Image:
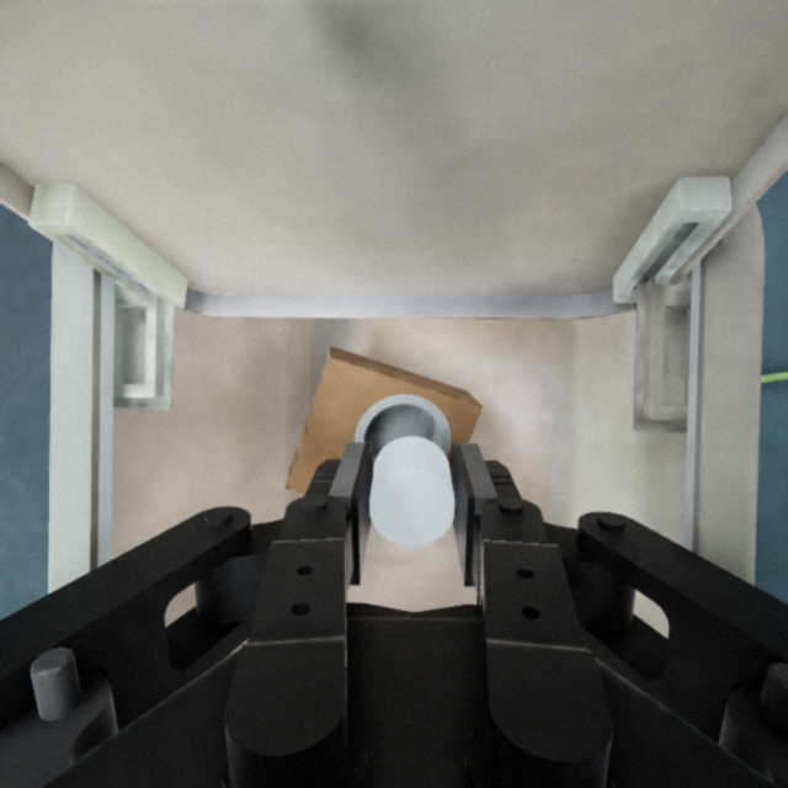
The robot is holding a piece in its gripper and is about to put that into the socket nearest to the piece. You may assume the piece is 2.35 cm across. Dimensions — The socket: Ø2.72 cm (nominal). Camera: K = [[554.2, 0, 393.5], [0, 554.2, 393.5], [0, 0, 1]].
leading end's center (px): (411, 471)
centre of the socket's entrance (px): (403, 441)
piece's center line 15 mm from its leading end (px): (412, 493)
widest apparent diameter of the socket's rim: 78 px
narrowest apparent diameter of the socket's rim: 73 px
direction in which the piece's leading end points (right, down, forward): [0.02, -0.29, 0.96]
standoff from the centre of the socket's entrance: 0.0223 m
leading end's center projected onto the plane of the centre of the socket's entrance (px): (402, 447)
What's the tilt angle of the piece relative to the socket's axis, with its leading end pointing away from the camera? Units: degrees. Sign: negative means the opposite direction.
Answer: 0
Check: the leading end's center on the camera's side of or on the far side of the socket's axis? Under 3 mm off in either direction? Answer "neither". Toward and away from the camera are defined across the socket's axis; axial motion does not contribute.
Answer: neither
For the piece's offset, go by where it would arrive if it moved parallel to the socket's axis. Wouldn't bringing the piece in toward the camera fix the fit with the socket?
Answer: Yes
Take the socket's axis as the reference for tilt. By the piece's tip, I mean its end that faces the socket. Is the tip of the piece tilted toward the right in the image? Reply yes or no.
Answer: yes
